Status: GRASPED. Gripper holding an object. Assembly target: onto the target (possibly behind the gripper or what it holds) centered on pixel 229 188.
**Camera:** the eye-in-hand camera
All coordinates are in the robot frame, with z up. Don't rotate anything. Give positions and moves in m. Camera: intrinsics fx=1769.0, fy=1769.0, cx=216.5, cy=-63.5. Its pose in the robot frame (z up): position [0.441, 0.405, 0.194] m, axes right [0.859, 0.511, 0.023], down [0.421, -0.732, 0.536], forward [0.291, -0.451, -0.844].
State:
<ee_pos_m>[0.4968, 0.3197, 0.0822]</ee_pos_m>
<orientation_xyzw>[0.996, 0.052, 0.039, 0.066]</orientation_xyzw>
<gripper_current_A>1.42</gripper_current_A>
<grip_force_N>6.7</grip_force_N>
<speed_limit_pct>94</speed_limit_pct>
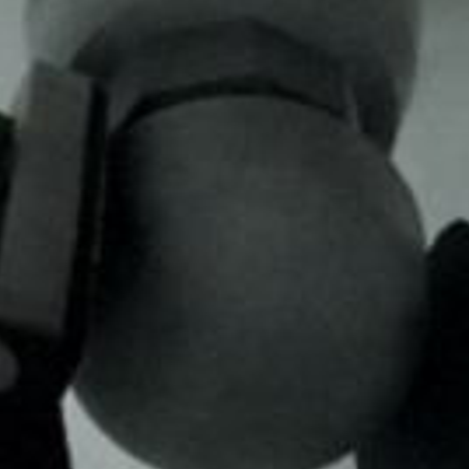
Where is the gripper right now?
[0.4968, 0.3197, 0.0822]

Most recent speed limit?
94%

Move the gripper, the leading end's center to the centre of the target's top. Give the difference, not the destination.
[-0.0004, 0.0001, -0.0095]
